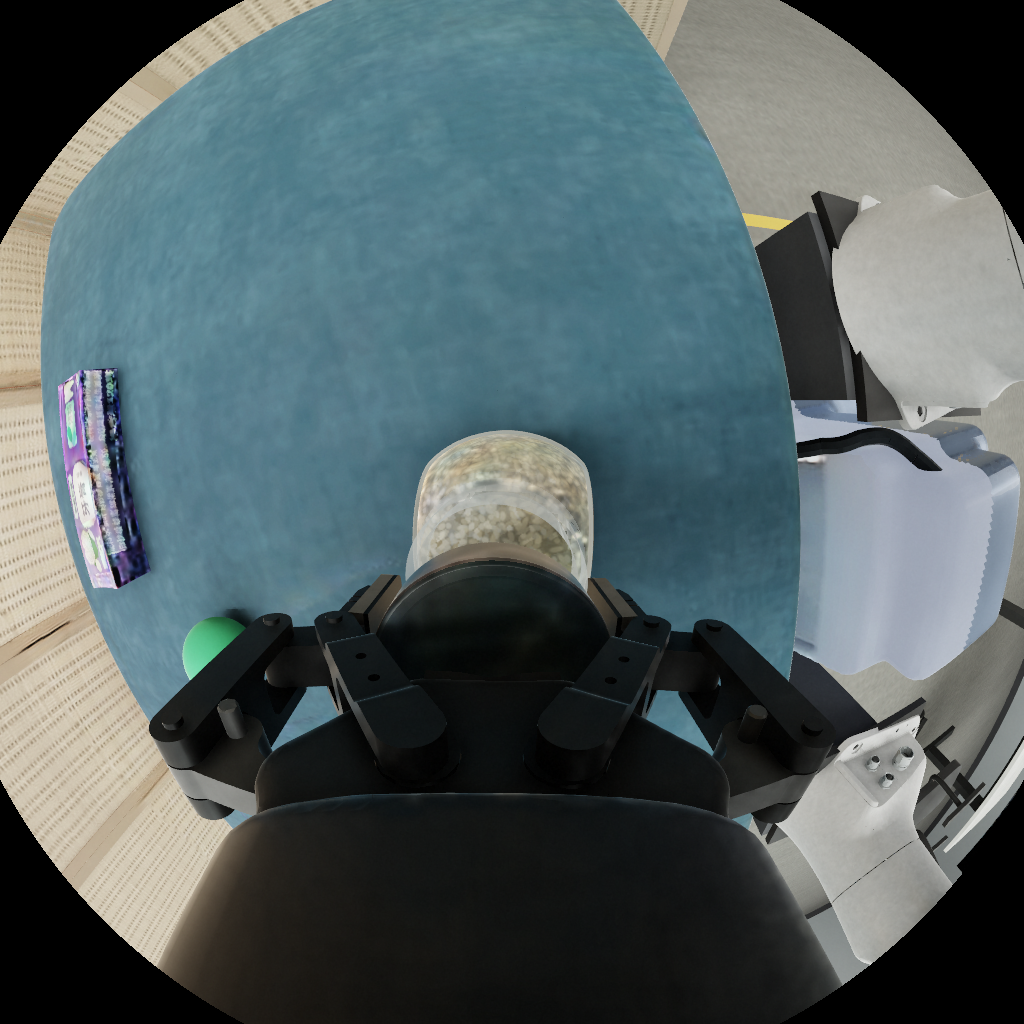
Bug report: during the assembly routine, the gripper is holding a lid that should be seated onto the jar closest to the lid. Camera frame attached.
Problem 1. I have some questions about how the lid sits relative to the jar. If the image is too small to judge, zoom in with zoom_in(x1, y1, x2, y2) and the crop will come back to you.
zoom_in(290, 460, 650, 820)
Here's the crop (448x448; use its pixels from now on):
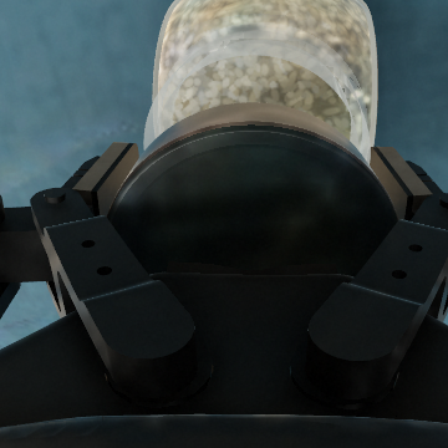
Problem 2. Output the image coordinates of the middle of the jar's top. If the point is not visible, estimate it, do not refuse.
x=255, y=156
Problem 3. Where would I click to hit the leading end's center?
x=252, y=231
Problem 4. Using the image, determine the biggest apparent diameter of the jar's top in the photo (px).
229 px
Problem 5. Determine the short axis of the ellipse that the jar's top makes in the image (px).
207 px
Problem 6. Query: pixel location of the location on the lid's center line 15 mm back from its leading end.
x=252, y=261
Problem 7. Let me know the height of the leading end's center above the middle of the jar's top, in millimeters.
15 mm
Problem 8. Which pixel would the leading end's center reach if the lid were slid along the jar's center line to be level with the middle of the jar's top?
x=256, y=202
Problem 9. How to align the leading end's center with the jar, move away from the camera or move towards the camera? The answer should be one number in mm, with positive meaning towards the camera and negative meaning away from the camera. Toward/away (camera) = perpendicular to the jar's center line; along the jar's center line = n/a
14
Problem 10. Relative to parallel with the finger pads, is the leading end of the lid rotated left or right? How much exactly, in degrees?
left, 0.7 deg
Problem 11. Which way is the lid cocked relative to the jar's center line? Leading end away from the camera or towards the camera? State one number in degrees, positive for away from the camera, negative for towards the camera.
7.2
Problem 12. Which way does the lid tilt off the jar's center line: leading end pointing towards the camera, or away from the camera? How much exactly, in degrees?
away, 7.2 deg
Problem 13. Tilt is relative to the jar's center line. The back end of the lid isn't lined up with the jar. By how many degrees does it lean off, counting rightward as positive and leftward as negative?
+4.2°
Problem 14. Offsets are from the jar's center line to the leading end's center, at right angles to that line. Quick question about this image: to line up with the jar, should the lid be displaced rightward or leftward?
It should be displaced leftward.
